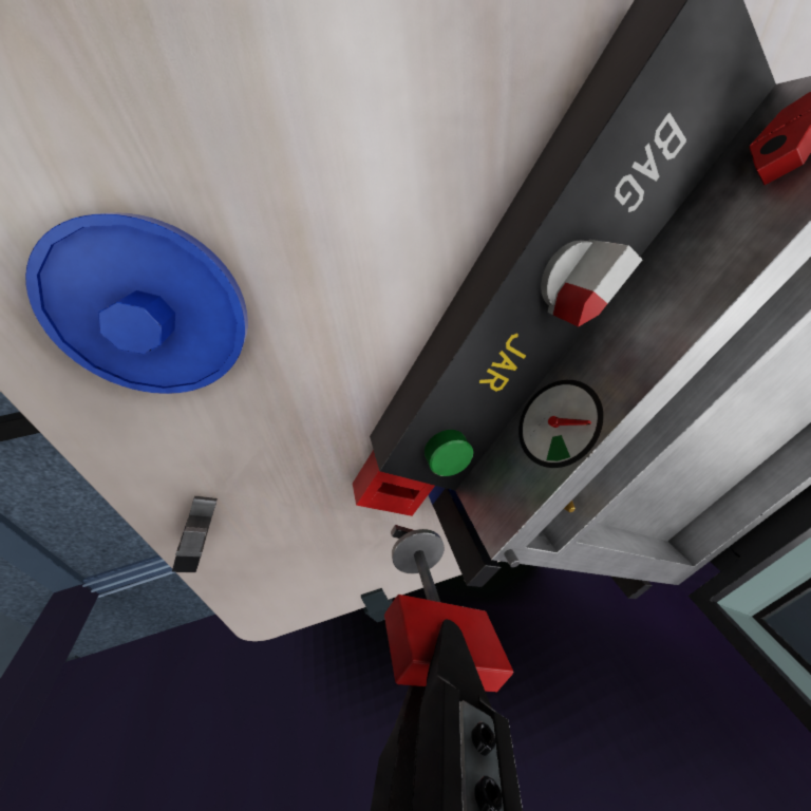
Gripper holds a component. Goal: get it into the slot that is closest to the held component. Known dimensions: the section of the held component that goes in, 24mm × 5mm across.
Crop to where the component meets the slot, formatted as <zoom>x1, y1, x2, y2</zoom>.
<zoom>280, 390, 540, 650</zoom>
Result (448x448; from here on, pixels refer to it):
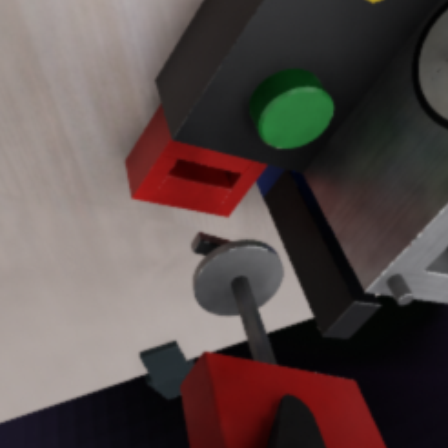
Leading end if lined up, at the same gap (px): [232, 254]
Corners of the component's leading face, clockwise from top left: [197, 228], [262, 247], [255, 258], [190, 240]

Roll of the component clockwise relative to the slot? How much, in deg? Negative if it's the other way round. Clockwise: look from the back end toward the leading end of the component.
1

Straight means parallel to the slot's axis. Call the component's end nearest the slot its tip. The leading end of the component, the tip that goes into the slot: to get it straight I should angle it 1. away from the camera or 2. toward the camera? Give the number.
2
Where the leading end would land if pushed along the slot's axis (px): [201, 164]

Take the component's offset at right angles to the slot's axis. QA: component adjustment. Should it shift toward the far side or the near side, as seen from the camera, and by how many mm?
Far side, 6.1 mm

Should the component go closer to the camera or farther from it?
Farther
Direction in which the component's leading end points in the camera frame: [-0.22, -0.38, 0.90]
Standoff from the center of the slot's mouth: 33.6 mm

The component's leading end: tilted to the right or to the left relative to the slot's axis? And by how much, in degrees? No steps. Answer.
0 degrees
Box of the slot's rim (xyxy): [168, 159, 241, 189]
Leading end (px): [227, 243]
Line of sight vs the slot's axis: 49 degrees
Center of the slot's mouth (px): [206, 175]
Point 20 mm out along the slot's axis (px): [220, 219]
